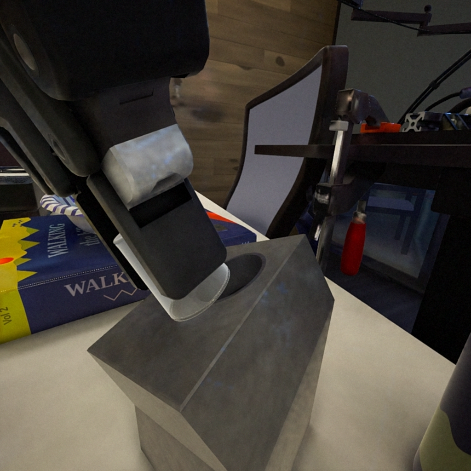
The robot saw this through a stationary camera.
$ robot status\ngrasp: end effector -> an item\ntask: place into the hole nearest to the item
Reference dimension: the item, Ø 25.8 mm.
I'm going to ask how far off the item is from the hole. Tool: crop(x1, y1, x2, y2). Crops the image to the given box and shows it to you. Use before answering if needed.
crop(80, 190, 280, 390)
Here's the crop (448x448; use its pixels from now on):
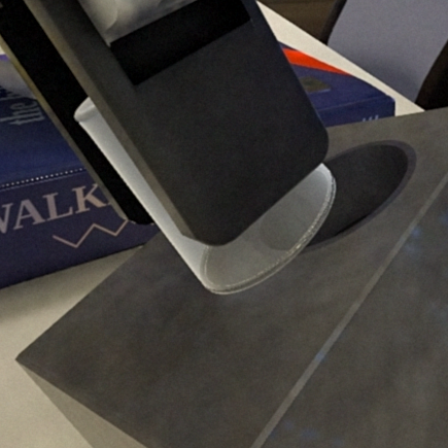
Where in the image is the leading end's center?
[268, 224]
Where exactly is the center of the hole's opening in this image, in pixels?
[332, 192]
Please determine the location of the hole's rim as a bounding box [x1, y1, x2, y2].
[259, 144, 408, 250]
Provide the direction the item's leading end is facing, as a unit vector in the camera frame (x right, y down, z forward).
[0.54, 0.75, 0.38]
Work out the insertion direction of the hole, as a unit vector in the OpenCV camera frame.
[0.46, 0.84, 0.28]
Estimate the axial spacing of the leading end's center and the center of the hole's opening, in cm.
0.33 cm
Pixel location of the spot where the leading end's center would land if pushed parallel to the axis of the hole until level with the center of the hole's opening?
[278, 240]
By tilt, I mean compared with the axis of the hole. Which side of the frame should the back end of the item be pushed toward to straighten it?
Right
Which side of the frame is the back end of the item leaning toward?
Left
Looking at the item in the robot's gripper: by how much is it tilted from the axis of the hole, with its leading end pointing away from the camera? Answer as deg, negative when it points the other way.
5
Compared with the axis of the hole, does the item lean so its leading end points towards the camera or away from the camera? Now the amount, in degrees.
away, 5°
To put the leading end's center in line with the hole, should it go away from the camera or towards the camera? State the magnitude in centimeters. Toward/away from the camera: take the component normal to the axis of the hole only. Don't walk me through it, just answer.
away, 0.45 cm
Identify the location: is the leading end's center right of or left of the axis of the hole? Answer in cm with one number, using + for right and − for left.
-1.17
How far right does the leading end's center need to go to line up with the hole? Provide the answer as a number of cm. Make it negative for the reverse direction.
1.17
